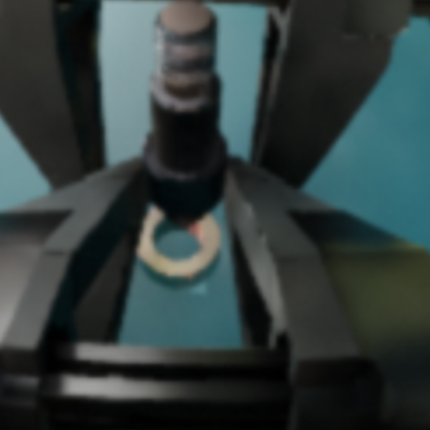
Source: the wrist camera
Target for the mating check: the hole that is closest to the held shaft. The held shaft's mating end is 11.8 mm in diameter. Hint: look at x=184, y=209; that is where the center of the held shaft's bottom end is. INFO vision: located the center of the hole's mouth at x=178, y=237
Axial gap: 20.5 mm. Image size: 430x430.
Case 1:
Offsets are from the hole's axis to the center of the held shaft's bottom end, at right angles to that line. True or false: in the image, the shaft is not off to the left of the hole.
True
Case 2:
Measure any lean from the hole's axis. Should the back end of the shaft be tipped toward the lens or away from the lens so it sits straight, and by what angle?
Toward the lens, 2°
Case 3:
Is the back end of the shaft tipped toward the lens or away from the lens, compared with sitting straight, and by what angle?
Away from the lens, 2°
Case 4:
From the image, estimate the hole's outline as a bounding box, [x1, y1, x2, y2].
[152, 214, 204, 261]
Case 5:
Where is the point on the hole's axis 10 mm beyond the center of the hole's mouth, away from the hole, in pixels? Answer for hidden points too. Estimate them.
x=177, y=221
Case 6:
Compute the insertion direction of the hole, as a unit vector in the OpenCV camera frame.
[-0.03, 0.63, 0.78]
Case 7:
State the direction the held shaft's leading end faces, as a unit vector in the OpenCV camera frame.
[-0.04, 0.66, 0.75]
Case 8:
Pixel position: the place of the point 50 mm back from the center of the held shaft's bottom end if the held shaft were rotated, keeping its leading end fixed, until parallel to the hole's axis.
x=180, y=85
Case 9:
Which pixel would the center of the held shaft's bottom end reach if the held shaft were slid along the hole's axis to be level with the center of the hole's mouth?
x=185, y=244
